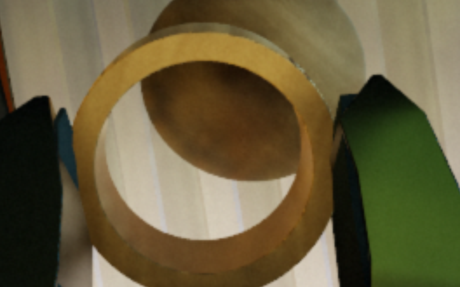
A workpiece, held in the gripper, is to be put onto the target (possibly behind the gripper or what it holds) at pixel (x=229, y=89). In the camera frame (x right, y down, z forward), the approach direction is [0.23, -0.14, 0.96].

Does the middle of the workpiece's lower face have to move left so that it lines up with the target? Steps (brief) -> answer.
Leading end at [203, 145], target at [229, 89]
Gap along the axis ≈ 4.6 mm
Pushed straight on, it lands at [209, 140]
Its miss has a component of 19.9 px left
Scale that way ≈ 5.82 px/mm
Offset = 19.9 / 5.82 = 3.4 mm
Final answer: No
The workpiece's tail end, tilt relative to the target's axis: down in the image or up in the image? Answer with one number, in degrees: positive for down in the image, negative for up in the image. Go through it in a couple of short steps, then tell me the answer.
Leading end at [203, 145]
10 mm back along its center line: [203, 160]
If it were straight, that would be at [188, 159]
The difference has a component of 0.2 px down in the image
At about 6.34 px/mm, that's 0.2 / 6.34 = 0.0 mm
Its tail end leans asin(0.0 / 10) = 0° that way
Final answer: 0
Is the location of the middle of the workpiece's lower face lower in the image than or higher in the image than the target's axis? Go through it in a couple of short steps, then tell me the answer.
Leading end at [203, 145], target at [229, 89]
Gap along the axis ≈ 4.6 mm
Pushed straight on, it lands at [209, 140]
Its miss has a component of 51.6 px down in the image
Scale that way ≈ 5.83 px/mm
Offset = 51.6 / 5.83 = 8.9 mm
Final answer: Lower
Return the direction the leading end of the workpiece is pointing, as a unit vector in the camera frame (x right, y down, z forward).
[0.00, -0.14, 0.99]
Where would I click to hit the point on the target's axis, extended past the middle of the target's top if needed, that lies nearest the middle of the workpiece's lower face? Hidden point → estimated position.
[223, 93]
